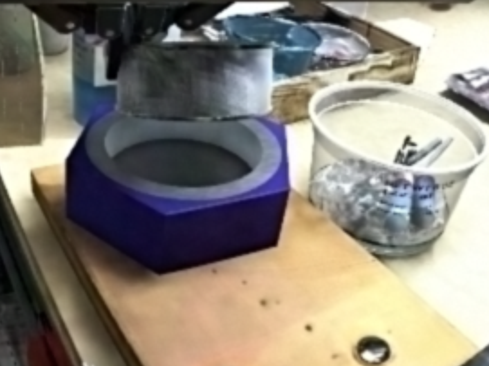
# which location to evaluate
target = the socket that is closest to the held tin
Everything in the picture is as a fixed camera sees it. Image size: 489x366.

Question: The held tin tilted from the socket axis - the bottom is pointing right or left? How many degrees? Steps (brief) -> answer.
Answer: Bottom at (193, 109)
30 mm back along its center line: (194, 53)
If it were straight, that would be at (198, 56)
The difference has a component of 3.7 px left
At about 1.9 px/mm, that's 3.7 / 1.9 = 1.9 mm
Its rear end leans asin(1.9 / 30) = 4° that way, so its bottom points right
So: 4 degrees right
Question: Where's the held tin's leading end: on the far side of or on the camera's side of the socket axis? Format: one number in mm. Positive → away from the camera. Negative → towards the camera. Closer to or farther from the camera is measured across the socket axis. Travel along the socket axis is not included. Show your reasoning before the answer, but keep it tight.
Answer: Bottom at (193, 109), socket at (184, 142)
Gap along the axis ≈ 18.2 mm
Pushed straight in, it lands at (190, 138)
Its miss has a component of 4.4 px away from the camera
Scale that way ≈ 0.91 px/mm
Offset = 4.4 / 0.91 = 4.8 mm
So: 4.8
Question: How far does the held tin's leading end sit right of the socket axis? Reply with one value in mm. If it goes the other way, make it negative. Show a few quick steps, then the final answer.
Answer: Bottom at (193, 109), socket at (184, 142)
Gap along the axis ≈ 18.2 mm
Pushed straight in, it lands at (190, 138)
Its miss has a component of 6.2 px right
Scale that way ≈ 1.83 px/mm
Offset = 6.2 / 1.83 = 3.4 mm
So: 3.4
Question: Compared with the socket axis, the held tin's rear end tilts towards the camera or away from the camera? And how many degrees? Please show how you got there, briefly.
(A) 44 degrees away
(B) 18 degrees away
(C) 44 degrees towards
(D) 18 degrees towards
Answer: If it were straight, the held tin would be seen about 64° from end-on
It's seen about 82° from end-on
Its rear end leans 82 - 64 = 18° away from the camera, so its bottom points towards the camera
So: B
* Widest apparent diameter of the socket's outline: 159 px
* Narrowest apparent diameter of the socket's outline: 79 px
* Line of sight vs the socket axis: 60 degrees
